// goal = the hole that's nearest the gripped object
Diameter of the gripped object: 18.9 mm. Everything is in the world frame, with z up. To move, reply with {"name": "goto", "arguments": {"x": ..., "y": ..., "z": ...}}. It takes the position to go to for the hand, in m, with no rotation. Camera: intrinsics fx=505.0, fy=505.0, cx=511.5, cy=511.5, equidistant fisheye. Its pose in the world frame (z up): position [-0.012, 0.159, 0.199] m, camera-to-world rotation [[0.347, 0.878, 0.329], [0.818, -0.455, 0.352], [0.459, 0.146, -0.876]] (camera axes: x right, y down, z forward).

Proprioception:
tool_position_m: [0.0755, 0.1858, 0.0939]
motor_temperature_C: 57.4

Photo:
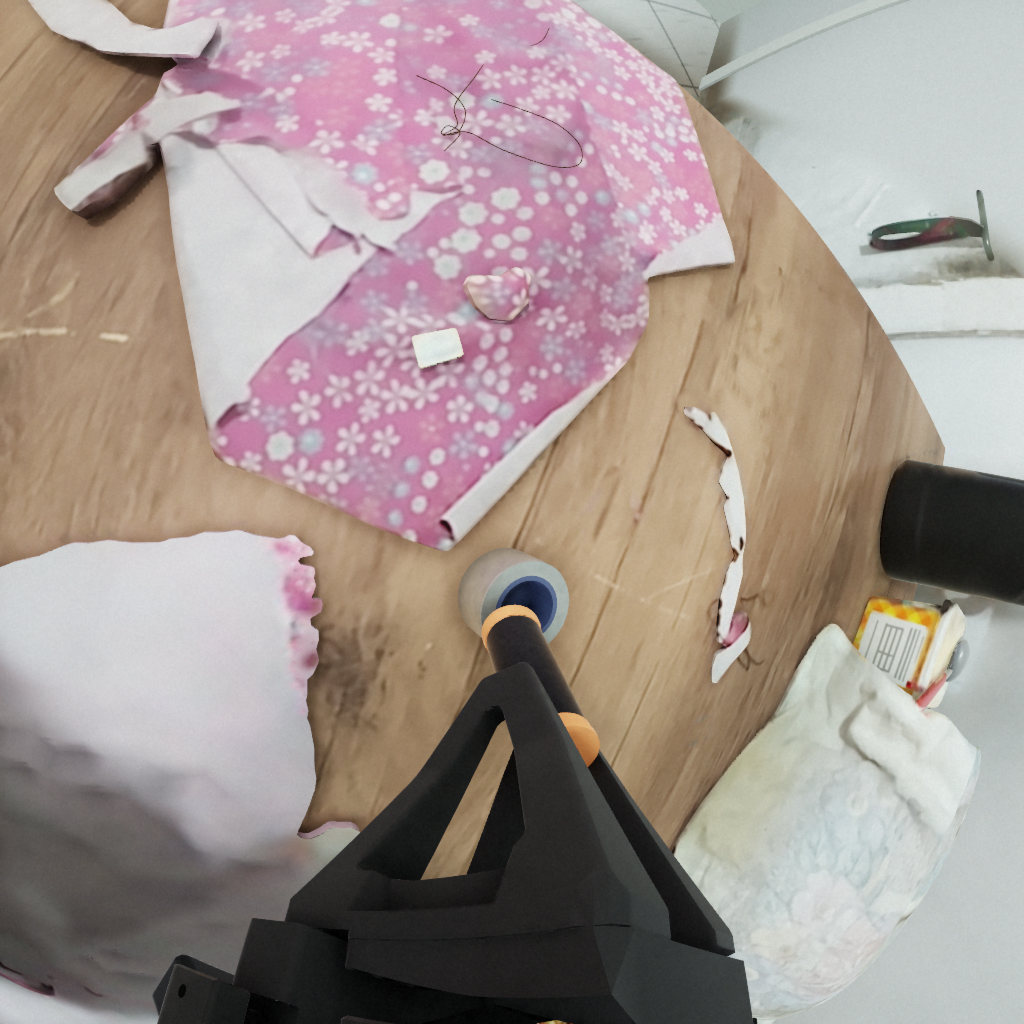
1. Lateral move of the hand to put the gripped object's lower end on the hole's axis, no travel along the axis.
{"name": "goto", "arguments": {"x": 0.0767, "y": 0.1960, "z": 0.0939}}
